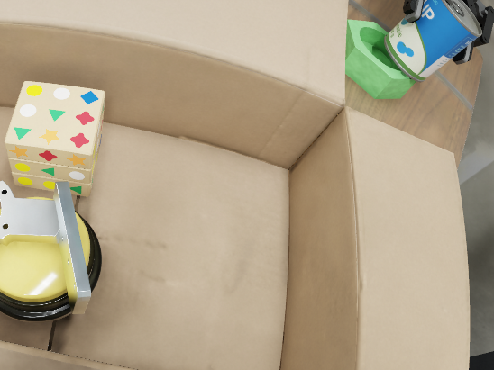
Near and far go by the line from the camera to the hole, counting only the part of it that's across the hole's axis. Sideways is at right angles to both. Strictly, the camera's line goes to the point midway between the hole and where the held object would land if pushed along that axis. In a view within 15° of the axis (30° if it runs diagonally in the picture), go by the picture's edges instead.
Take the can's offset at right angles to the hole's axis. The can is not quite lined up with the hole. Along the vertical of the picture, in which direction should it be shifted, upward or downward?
Upward

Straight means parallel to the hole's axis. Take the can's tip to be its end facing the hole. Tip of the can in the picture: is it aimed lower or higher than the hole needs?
higher

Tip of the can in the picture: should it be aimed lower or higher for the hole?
lower

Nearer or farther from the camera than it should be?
farther
